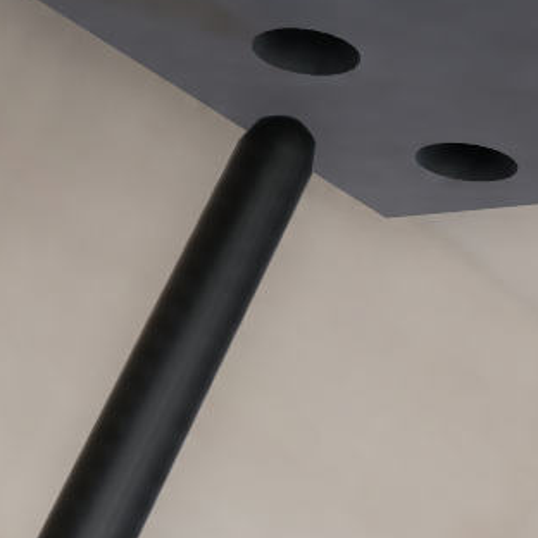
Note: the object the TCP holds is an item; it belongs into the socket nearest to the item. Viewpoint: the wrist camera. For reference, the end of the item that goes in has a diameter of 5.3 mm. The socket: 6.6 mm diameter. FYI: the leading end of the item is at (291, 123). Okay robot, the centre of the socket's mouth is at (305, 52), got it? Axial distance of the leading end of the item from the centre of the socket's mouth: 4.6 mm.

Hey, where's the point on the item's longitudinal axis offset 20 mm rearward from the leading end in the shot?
(150, 412)
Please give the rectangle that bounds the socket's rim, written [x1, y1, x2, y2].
[251, 28, 360, 75]
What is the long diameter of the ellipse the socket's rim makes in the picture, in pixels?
110 px
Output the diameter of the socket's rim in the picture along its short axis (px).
45 px
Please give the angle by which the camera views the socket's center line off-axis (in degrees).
66 degrees
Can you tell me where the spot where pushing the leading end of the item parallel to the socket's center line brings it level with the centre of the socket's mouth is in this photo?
(307, 51)
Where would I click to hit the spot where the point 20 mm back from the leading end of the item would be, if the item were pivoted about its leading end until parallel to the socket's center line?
(218, 437)
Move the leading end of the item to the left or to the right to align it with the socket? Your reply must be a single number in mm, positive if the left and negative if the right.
0.1
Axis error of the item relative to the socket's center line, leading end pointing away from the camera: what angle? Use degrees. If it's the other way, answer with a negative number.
3
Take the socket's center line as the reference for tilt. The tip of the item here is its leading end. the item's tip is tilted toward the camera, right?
no
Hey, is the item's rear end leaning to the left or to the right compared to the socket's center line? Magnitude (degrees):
Left, 12 degrees
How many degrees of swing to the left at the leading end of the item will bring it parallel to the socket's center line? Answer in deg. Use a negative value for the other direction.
12
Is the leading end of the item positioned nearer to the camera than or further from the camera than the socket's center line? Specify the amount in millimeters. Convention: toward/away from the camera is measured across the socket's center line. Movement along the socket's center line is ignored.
Nearer, 0.1 mm
